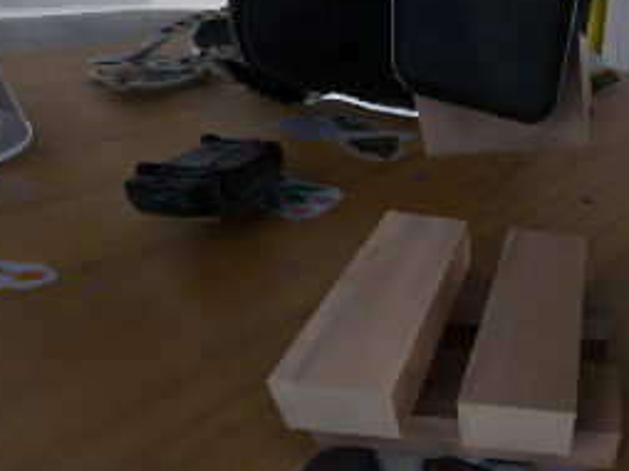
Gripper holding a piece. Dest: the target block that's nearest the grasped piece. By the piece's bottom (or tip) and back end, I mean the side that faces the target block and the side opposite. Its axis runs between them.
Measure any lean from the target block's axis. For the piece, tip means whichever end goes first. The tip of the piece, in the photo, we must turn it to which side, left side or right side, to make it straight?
left
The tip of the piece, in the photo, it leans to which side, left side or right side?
right
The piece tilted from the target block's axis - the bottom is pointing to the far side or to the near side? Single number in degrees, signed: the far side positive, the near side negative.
-11
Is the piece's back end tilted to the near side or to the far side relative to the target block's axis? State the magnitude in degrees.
far side, 11°
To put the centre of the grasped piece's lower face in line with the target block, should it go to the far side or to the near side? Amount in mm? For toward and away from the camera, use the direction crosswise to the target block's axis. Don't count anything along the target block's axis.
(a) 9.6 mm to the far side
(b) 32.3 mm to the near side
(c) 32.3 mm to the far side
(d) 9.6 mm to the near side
d
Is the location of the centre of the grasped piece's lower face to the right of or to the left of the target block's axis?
left
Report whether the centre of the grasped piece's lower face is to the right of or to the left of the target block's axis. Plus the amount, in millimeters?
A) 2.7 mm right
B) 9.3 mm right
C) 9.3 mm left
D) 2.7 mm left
D
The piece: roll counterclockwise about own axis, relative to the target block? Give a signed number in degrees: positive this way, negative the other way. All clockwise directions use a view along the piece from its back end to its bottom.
0
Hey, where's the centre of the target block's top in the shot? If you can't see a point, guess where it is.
(536, 301)
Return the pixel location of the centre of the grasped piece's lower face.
(532, 122)
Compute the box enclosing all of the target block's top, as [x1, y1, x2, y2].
[454, 226, 588, 415]
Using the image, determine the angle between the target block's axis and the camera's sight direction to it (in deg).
54°
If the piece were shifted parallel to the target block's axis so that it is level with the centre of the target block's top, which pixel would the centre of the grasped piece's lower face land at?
(527, 279)
